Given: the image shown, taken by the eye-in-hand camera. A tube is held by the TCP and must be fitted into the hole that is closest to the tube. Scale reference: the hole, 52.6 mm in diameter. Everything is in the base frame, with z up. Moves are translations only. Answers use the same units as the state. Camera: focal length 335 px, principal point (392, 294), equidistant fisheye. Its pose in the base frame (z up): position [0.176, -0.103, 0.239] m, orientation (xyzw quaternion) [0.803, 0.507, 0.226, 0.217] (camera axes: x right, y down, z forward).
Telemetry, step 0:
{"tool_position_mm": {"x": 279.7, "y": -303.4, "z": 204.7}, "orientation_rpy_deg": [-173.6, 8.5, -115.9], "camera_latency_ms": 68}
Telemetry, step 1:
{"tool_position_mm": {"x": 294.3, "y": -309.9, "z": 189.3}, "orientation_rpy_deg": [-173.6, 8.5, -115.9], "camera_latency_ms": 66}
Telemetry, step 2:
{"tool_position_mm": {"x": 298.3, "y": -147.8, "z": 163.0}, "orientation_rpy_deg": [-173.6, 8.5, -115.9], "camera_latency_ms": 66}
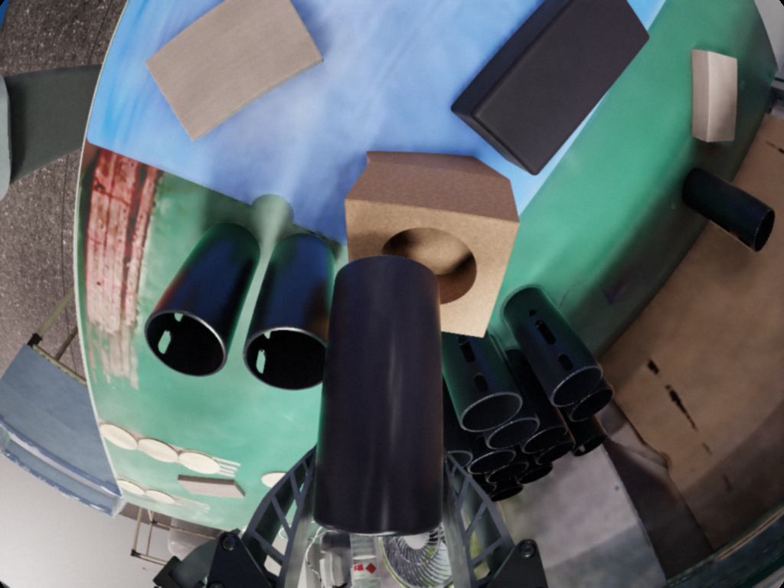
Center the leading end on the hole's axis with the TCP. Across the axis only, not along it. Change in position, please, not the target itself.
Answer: {"x": 7.6, "y": 15.5, "z": 6.0}

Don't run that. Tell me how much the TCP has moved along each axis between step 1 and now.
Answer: {"x": 4.0, "y": 162.1, "z": -26.3}
